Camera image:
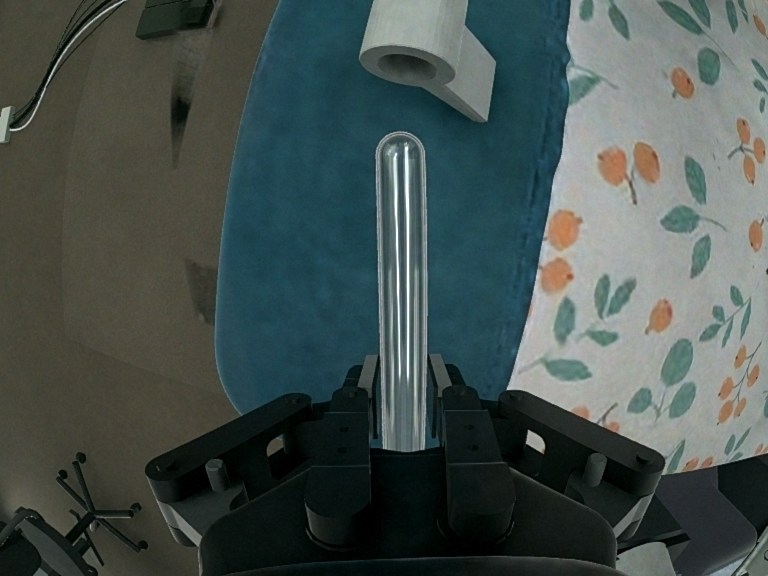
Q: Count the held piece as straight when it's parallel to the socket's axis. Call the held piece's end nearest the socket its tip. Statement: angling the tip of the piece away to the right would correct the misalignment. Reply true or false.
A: true

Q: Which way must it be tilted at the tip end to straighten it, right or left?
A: right

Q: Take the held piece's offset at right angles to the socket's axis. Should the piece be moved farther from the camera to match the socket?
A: No

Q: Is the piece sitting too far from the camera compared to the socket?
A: Yes

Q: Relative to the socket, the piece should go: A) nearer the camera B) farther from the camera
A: A

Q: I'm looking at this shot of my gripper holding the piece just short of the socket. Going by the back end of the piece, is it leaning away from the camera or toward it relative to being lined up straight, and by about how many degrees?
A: Toward the camera, 2°

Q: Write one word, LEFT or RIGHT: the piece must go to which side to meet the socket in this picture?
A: LEFT

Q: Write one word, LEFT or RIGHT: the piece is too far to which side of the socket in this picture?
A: RIGHT

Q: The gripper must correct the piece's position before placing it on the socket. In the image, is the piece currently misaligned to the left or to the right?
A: To the right
